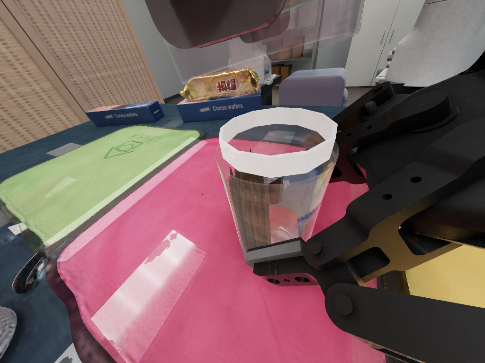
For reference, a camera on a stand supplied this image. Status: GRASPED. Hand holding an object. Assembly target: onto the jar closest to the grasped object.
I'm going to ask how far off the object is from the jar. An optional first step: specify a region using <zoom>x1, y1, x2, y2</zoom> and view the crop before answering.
<zoom>110, 0, 380, 270</zoom>
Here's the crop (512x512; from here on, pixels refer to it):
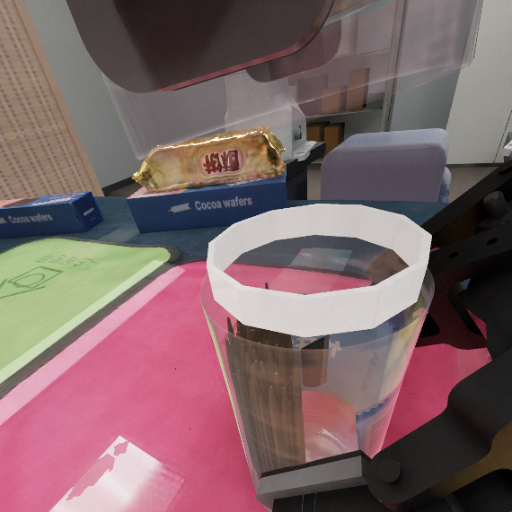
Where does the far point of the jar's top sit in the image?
(308, 204)
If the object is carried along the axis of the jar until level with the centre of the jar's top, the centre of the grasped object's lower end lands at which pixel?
(290, 239)
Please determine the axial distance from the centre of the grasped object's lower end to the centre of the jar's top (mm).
22.8 mm
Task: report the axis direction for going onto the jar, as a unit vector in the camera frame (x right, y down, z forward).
[0.12, 0.75, 0.65]
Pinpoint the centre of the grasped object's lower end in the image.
(285, 114)
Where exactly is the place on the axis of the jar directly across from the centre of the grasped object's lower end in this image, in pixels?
(312, 110)
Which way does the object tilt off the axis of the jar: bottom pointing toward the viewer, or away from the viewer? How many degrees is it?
Toward, 2°
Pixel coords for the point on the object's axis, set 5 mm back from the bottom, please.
(280, 78)
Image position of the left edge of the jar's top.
(208, 246)
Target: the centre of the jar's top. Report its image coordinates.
(311, 238)
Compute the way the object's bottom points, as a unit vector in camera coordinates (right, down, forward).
[0.24, 0.76, 0.61]
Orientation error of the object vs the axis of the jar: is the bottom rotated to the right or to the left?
Right
